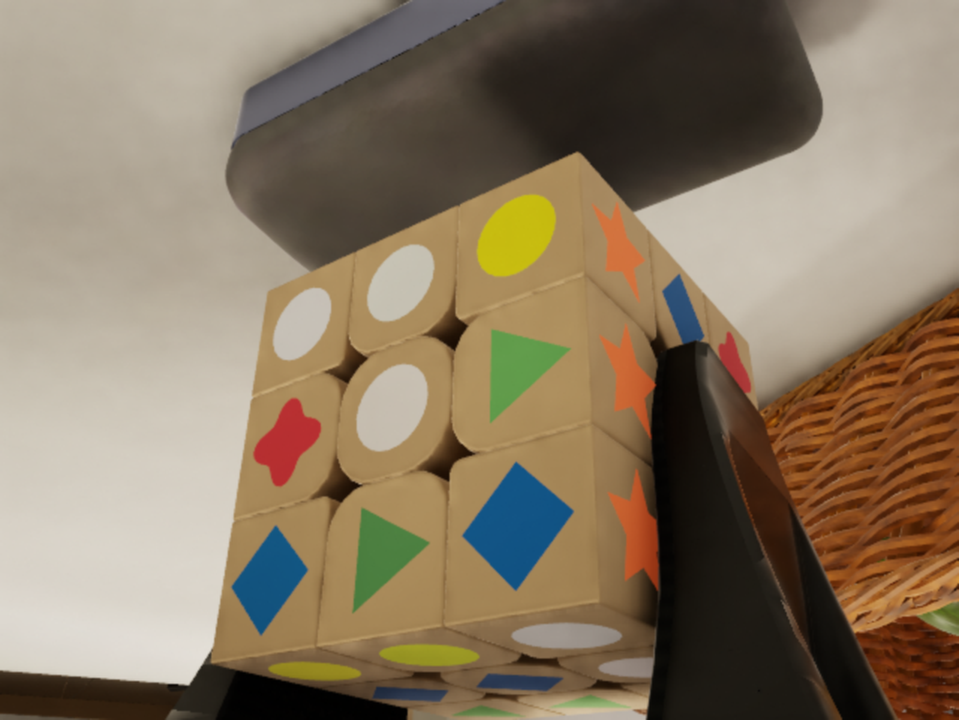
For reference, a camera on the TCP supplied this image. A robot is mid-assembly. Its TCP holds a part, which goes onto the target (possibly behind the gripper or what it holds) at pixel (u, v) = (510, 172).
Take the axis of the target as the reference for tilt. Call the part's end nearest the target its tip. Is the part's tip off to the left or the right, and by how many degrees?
The right, 3°
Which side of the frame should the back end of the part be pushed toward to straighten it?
Right
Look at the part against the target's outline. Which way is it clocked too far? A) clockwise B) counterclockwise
B
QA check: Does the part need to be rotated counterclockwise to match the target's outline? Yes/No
No
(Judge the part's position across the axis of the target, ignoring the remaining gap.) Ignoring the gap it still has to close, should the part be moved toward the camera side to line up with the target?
No
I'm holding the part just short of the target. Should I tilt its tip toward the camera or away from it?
Away from the camera.
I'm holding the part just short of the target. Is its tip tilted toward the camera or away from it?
Toward the camera.
